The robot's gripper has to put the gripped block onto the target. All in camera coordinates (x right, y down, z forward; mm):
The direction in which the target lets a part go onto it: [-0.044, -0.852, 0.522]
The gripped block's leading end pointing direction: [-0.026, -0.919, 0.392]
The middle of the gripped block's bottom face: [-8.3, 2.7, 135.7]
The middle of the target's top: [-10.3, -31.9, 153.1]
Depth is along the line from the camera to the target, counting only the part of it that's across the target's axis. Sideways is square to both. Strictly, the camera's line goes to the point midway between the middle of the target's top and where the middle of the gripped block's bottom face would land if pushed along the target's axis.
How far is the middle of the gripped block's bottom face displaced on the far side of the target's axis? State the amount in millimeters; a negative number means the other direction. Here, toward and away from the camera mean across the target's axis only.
3
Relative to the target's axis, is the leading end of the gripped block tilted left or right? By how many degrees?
0.6° right
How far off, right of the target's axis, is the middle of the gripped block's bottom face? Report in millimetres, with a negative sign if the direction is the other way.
0
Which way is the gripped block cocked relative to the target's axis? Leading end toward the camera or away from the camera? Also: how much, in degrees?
8.4° toward
